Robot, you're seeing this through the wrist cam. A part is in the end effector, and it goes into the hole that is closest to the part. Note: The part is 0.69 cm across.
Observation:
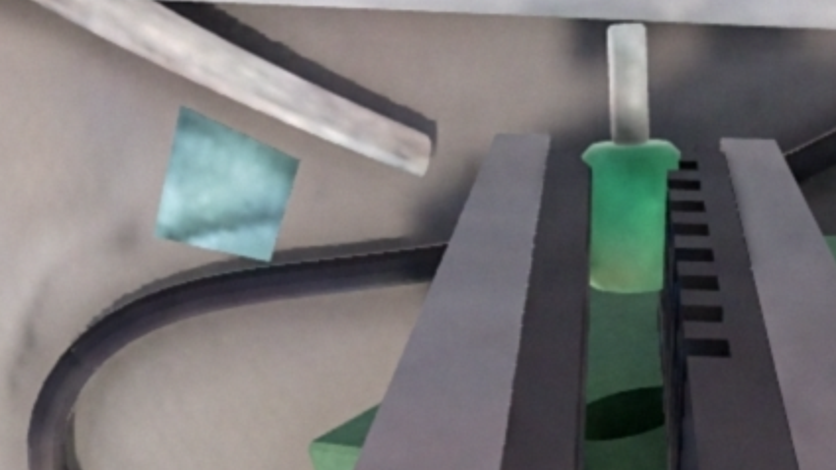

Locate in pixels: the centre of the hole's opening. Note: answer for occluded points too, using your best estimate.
(627, 412)
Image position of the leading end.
(634, 283)
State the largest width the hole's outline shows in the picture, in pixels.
130 px
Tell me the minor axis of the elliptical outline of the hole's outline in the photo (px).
45 px
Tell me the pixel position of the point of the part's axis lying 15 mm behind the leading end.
(627, 50)
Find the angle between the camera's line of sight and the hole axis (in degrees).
69°
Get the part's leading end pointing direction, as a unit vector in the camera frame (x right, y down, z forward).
[0.04, 0.96, 0.29]
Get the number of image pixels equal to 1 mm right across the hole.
15.1
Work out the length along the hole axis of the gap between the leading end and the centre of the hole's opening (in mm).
7.7 mm
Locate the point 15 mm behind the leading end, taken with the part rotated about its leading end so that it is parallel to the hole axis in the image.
(580, 58)
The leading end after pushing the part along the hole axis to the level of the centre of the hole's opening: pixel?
(660, 389)
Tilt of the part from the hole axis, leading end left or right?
Left
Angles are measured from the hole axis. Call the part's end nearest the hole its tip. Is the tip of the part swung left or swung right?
It's swung left.
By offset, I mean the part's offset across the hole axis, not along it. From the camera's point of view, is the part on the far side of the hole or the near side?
The far side
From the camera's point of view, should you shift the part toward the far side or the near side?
The near side
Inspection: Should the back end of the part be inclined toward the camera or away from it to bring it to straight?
The back end should be inclined 3° toward the camera.
